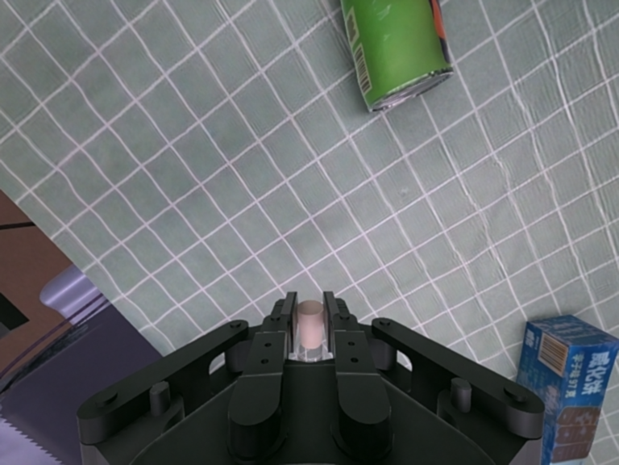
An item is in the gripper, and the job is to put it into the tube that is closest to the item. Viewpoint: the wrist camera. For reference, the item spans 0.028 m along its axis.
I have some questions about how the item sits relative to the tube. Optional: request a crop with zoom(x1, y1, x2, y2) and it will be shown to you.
zoom(270, 300, 370, 400)
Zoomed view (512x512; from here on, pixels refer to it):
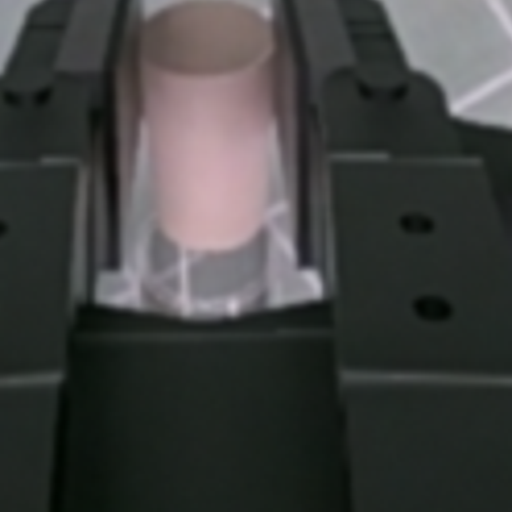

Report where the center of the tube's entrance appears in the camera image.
(207,245)

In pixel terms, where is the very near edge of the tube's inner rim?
(208,297)

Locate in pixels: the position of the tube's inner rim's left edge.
(143,247)

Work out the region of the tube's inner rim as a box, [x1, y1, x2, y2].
[144, 199, 270, 297]

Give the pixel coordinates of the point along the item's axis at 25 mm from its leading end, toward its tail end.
(207,53)

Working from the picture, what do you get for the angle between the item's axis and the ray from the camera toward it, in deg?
50 degrees

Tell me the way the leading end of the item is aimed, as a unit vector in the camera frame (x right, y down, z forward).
[0.02, 0.97, 0.25]

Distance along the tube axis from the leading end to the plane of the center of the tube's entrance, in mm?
1 mm

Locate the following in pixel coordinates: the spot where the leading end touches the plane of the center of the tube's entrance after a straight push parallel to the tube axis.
(210,218)

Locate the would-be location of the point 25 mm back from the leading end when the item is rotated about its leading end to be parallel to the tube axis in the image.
(207,55)

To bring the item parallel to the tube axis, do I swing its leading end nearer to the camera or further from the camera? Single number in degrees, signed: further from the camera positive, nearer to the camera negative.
1

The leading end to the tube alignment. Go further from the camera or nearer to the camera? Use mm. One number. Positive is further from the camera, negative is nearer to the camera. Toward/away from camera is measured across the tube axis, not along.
-5

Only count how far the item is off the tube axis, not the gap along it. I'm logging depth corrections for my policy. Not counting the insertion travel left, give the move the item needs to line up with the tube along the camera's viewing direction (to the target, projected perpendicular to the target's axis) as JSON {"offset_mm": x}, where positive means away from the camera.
{"offset_mm": -5}

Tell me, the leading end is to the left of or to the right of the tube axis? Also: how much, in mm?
Right, 1 mm

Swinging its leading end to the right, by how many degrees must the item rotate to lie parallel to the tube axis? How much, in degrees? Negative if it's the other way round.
0

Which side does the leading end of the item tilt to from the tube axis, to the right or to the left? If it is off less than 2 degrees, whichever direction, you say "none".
none
